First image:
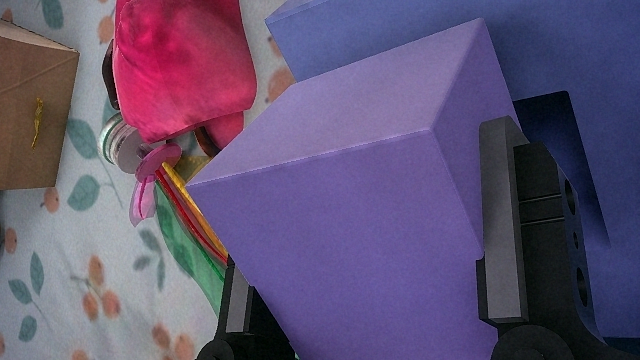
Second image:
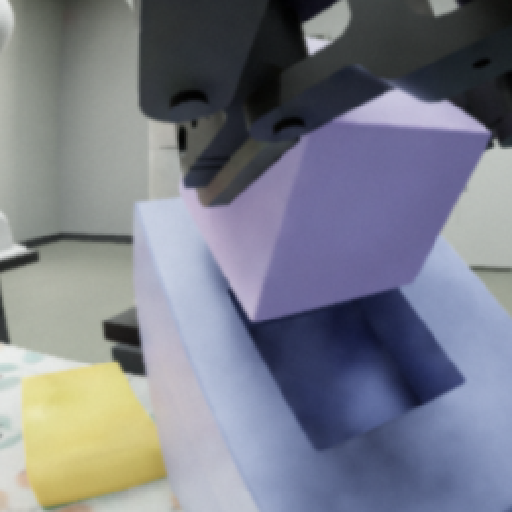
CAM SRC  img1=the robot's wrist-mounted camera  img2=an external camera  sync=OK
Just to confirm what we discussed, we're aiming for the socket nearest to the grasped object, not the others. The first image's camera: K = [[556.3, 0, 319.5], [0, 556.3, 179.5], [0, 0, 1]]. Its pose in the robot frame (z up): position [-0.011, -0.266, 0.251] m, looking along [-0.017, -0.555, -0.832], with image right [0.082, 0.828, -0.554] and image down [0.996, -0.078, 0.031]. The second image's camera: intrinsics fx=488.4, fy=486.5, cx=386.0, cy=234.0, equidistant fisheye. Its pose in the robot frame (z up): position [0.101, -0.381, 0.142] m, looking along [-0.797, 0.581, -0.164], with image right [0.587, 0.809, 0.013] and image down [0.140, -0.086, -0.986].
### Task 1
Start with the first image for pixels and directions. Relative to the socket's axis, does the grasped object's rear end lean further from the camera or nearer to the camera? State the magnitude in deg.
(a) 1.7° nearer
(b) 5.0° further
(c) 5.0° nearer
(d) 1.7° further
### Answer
c
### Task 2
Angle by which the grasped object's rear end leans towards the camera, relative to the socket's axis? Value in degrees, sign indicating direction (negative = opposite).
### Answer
5.0
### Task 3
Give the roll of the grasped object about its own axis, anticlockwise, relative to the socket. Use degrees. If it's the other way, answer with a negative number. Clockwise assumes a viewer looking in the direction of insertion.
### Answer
1.3
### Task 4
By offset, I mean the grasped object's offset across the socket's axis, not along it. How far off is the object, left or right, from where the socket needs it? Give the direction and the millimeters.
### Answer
23 mm left
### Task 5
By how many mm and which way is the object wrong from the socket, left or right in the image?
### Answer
23 mm left
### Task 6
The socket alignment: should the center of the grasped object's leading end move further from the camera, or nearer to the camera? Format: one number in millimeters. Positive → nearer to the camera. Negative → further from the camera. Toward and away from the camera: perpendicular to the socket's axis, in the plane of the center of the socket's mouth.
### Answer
-17
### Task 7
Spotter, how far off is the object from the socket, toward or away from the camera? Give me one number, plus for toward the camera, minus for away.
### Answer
+17 mm
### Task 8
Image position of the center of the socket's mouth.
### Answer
x=491, y=189
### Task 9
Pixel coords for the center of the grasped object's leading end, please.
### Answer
x=416, y=145
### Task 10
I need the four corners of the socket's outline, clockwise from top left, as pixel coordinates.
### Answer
x=375, y=130, x=567, y=89, x=614, y=251, x=438, y=260
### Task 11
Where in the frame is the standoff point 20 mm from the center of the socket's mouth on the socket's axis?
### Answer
x=476, y=236
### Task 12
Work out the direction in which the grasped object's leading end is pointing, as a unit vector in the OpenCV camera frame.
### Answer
[0.38, -0.54, 0.75]
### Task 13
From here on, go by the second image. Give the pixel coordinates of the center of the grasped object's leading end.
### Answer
x=294, y=238
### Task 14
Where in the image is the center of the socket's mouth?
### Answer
x=349, y=339
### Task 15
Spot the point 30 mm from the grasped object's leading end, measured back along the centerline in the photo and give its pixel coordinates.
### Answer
x=327, y=145
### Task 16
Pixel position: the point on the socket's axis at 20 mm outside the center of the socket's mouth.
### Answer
x=373, y=294
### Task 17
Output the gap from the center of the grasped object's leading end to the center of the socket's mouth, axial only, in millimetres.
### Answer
15 mm
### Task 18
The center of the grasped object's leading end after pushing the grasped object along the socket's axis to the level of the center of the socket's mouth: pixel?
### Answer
x=283, y=274
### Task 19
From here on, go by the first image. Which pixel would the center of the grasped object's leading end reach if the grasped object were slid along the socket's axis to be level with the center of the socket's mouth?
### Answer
x=432, y=114
